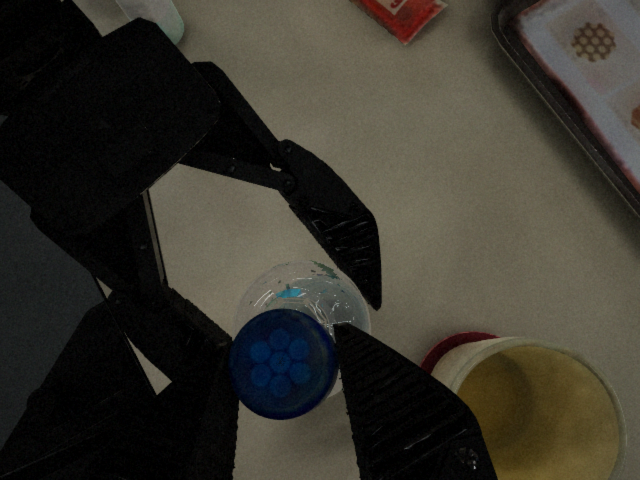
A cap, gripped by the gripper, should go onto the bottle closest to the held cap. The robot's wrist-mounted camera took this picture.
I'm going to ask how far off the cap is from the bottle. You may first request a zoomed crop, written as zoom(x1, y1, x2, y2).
zoom(200, 230, 450, 480)
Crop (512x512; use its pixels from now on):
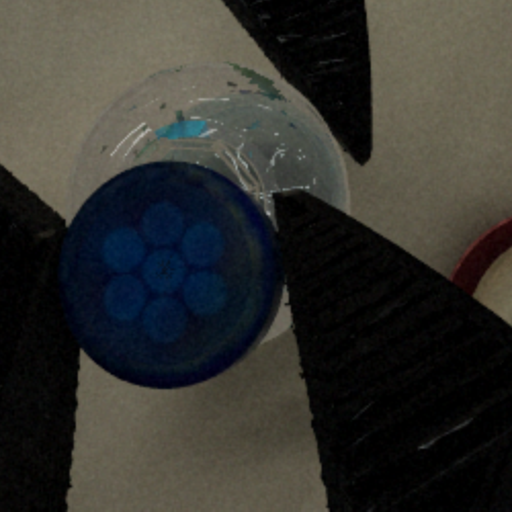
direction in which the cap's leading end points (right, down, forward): [0.09, 0.27, 0.96]
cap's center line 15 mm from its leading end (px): (165, 271)
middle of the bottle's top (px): (183, 210)
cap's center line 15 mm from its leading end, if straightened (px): (167, 282)
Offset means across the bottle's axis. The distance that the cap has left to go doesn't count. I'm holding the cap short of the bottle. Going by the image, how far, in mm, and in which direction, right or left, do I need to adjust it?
2 mm, left
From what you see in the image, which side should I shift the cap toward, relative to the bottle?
The left
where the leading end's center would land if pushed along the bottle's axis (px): (194, 264)
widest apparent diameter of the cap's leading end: 213 px
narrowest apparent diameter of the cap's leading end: 201 px
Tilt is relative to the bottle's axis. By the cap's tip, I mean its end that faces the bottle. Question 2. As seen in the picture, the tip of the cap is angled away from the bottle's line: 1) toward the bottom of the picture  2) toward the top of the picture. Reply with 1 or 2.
1
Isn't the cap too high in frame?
No
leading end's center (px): (182, 272)
